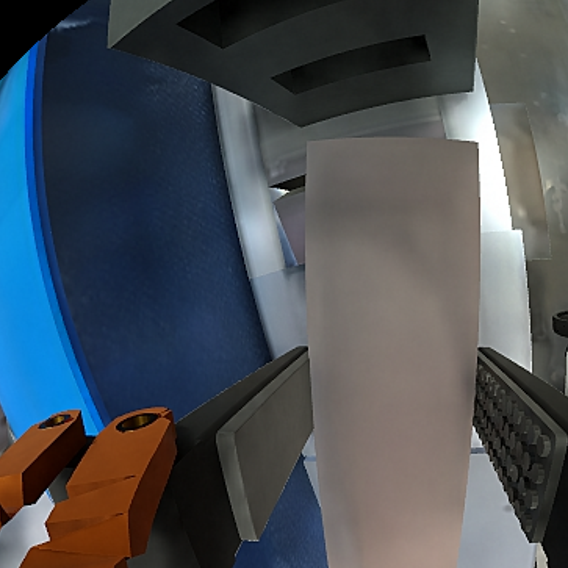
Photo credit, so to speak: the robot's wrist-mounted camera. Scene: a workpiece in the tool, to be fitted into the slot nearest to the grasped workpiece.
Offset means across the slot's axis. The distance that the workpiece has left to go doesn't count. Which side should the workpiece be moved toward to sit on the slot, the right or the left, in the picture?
left

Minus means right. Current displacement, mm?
-6.3 mm

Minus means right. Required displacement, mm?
6.3 mm

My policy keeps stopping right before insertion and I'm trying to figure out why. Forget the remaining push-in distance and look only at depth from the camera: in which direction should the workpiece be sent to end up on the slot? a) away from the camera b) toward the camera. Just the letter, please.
a

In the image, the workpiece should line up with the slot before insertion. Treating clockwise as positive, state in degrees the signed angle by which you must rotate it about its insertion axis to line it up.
-11°

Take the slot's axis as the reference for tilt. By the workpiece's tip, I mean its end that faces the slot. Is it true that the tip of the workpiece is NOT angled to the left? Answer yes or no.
yes

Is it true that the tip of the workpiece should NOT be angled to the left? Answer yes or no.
no

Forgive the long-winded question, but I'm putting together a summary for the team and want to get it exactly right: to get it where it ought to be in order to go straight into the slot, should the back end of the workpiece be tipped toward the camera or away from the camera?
Away
